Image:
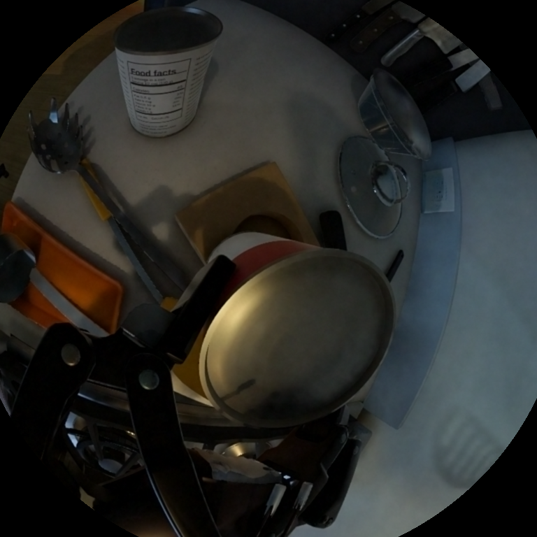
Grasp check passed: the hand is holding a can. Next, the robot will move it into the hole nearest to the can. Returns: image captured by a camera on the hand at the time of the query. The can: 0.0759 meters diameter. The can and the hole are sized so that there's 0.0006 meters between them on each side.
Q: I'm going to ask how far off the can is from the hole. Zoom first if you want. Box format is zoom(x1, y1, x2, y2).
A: zoom(160, 120, 460, 420)
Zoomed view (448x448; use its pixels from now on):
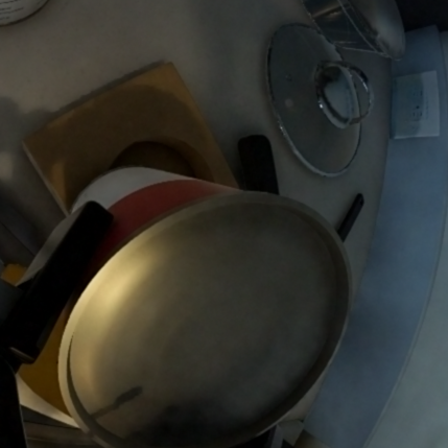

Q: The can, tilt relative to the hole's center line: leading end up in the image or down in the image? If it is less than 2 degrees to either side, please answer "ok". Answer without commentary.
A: up

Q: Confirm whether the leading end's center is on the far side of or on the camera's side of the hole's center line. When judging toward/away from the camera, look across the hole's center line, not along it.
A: camera's side

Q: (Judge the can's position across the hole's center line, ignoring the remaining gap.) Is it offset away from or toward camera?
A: Toward

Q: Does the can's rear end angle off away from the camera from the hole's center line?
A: no

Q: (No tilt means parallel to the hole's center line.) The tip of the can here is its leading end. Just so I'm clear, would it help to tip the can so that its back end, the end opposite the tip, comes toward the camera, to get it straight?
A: No

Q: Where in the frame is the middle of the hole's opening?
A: x=164, y=198

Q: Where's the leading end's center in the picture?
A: x=135, y=235

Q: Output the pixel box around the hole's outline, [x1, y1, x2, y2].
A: [102, 135, 216, 261]

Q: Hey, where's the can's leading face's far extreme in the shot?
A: x=197, y=245

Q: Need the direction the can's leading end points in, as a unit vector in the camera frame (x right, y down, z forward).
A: [-0.27, -0.22, 0.94]

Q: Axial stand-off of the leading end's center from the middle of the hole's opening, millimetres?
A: 11.6 mm

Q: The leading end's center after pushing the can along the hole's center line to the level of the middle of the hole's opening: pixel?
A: x=128, y=232

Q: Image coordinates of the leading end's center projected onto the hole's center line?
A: x=172, y=199
